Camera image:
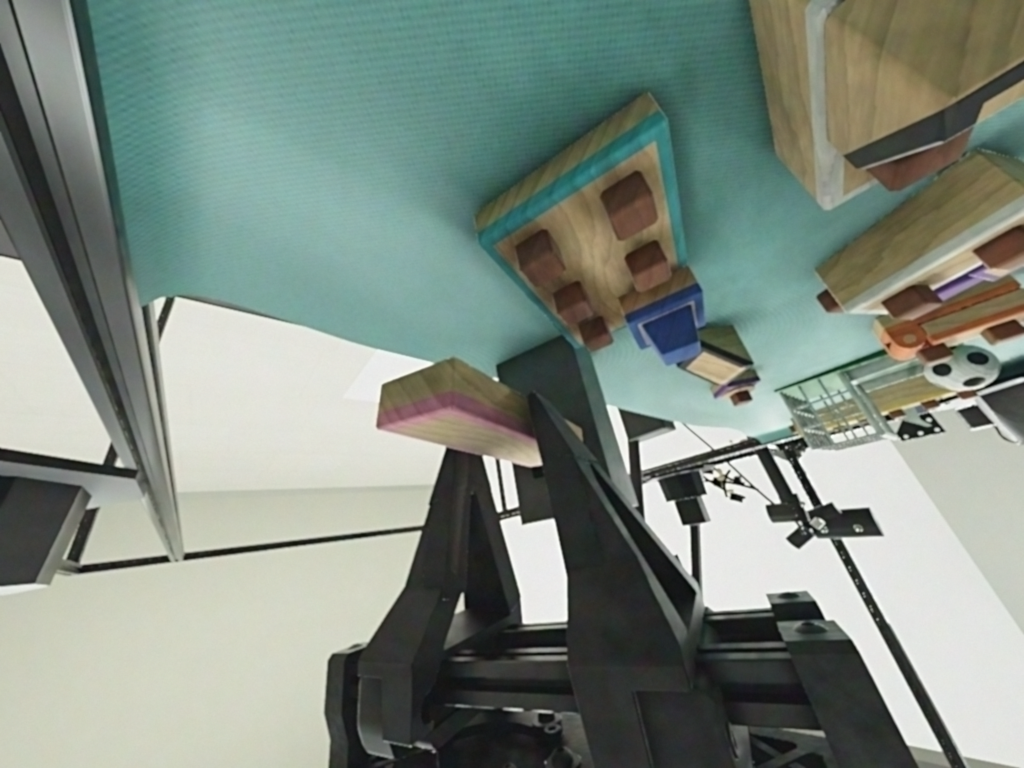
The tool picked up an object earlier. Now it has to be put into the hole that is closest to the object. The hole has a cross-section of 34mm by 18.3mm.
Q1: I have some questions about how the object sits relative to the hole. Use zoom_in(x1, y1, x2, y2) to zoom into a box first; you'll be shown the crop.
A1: zoom_in(390, 270, 690, 570)
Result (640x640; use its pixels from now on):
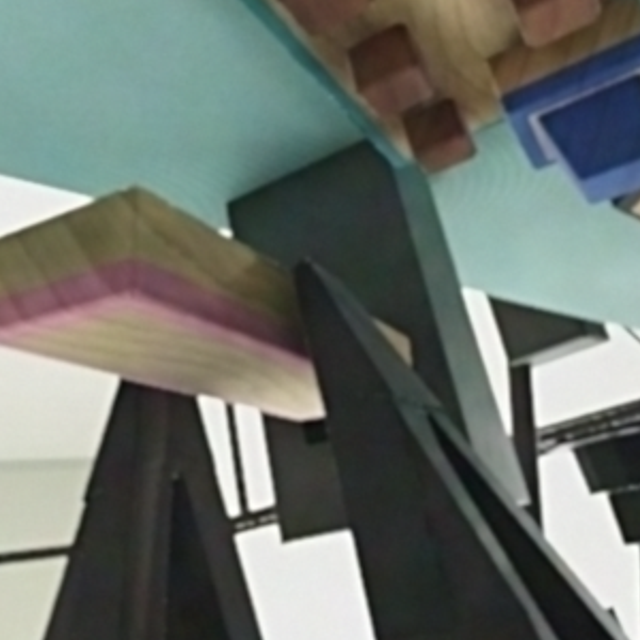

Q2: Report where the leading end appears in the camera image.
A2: (351, 378)

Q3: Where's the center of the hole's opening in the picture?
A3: (356, 395)

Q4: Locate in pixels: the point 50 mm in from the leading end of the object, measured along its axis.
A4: (236, 335)

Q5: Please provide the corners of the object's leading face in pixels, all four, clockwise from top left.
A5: (293, 357), (409, 335), (418, 402), (297, 420)

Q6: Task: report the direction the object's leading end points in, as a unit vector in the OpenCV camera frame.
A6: [0.53, 0.31, 0.79]

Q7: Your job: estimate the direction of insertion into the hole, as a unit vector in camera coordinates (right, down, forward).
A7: [0.52, 0.29, 0.80]

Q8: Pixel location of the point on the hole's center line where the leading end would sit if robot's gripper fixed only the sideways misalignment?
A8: (336, 389)

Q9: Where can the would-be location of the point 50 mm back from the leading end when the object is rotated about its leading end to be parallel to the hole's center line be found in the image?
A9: (239, 342)

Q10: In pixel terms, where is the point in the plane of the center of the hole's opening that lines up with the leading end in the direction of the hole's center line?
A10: (371, 385)

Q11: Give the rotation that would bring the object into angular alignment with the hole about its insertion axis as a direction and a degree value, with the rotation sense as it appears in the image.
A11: anticlockwise 7 deg

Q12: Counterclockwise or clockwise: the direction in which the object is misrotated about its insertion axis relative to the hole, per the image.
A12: clockwise

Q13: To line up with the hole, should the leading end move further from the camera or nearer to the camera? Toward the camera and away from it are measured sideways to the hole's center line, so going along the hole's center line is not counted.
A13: further

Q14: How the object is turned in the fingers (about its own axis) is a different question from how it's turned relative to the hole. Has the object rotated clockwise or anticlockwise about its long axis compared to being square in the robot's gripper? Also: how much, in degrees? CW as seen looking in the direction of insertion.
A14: clockwise, 7 degrees

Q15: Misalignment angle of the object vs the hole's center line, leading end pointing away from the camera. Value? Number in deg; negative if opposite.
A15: -1

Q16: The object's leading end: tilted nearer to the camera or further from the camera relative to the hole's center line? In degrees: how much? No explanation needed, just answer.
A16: nearer, 1 degree

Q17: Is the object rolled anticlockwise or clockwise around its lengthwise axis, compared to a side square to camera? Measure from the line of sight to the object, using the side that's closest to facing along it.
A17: anticlockwise

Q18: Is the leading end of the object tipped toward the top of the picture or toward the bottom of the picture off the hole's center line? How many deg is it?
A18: down, 1 degree

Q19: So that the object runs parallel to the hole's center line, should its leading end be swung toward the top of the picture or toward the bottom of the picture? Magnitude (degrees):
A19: up, 1 degree
